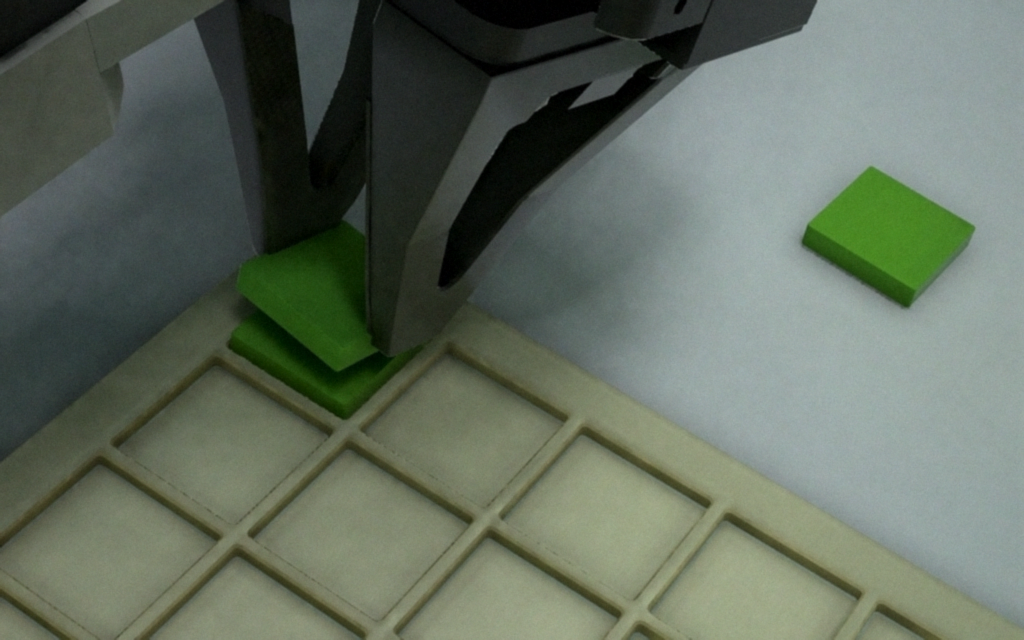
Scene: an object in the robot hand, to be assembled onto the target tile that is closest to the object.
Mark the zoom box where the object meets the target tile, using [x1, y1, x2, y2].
[200, 90, 600, 490]
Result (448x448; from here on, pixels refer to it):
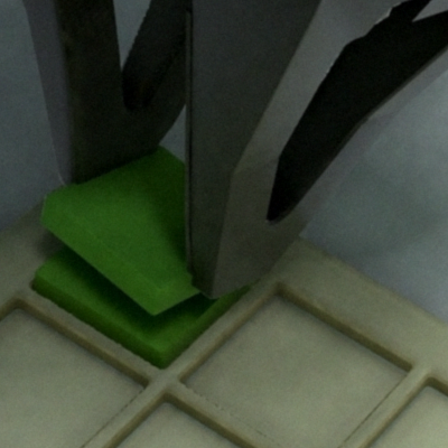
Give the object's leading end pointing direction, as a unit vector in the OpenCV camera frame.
[-0.26, 0.75, 0.61]
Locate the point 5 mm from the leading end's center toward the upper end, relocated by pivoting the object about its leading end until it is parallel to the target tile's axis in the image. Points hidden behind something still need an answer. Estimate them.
[155, 217]
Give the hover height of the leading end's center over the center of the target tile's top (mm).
6.4 mm
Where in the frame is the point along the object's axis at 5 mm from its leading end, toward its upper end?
[160, 215]
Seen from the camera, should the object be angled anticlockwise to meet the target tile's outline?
Yes
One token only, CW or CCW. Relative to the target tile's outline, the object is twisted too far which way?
CW
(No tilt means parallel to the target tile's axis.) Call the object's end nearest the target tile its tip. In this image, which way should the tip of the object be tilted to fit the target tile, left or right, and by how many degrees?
Right, 8 degrees
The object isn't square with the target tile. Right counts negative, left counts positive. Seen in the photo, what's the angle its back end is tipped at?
-8°
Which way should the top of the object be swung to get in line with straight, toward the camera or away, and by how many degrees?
Toward the camera, 8°
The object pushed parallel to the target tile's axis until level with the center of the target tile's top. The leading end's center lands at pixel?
[151, 268]
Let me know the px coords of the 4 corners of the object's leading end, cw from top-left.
[38, 222], [154, 170], [266, 258], [153, 317]
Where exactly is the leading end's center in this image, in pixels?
[153, 240]
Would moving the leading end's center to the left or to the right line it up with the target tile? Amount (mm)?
Left, 0.5 mm
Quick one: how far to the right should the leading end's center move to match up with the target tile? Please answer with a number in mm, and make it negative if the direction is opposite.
-0.5
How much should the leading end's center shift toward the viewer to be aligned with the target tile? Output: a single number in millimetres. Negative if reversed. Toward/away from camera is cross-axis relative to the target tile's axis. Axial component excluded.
-0.5
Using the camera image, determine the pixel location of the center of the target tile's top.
[148, 265]
